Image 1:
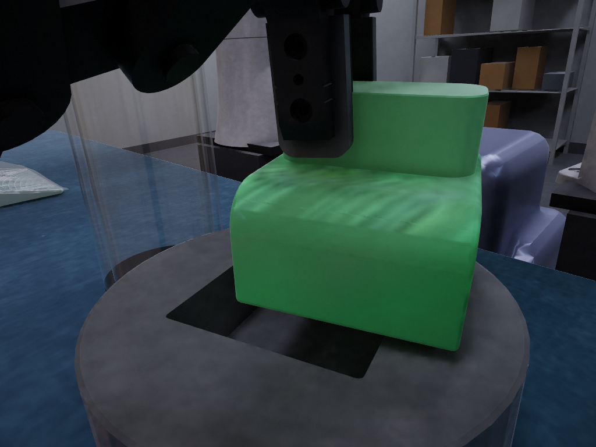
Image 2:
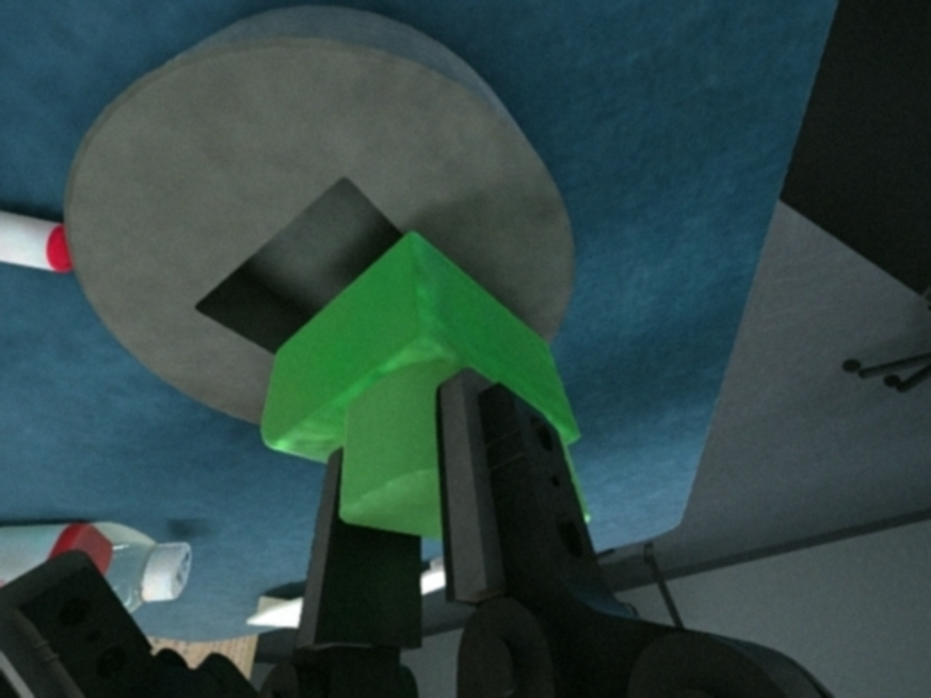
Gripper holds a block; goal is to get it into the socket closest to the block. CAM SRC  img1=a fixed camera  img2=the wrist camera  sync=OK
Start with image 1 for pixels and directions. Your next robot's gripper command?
Tilt the block's rear end 3° to the far side, pivoting on its leading end. Turn it 6° clockwise, as seen from its rear end. Shift the block 21.1 mm left and 2.4 mm to the near side. Then push it straight in.
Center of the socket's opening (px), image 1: x=299, y=292
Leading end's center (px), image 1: x=361, y=273
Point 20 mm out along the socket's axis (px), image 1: x=297, y=239
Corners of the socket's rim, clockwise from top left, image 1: x=163, y=317, x=264, y=241, x=417, y=270, x=362, y=380
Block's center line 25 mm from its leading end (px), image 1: x=365, y=205
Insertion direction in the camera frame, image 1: [0.04, 0.93, 0.38]
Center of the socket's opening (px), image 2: x=355, y=318
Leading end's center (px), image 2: x=420, y=345
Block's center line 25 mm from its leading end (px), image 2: x=425, y=411
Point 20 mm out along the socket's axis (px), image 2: x=352, y=366
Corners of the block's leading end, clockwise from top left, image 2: x=275, y=349, x=412, y=225, x=548, y=342, x=424, y=416
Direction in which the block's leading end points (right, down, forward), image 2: [-0.14, -0.76, 0.64]
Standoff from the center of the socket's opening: 5.8 mm
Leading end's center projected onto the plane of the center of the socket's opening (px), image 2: x=419, y=333
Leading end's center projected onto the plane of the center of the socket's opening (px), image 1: x=361, y=288
